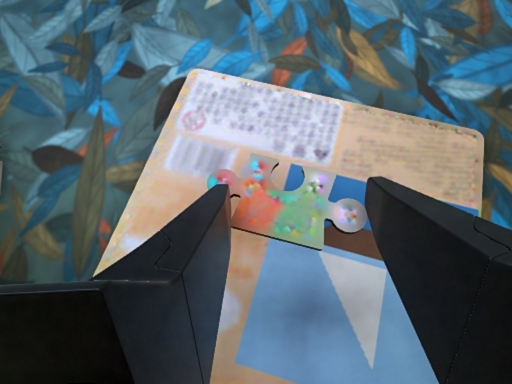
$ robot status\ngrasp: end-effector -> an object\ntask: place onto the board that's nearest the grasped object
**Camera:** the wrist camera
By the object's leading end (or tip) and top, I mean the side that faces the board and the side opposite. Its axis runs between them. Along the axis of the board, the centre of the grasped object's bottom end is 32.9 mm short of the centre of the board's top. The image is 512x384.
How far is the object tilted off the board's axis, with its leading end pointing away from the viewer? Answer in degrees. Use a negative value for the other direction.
2
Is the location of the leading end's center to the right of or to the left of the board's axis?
Left
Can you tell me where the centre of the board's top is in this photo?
(295, 234)
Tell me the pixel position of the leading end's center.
(284, 201)
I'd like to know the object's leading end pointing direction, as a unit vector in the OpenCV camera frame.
[0.01, 0.37, 0.93]
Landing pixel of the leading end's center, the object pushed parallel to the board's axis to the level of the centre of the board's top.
(279, 231)
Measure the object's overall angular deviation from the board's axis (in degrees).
2°
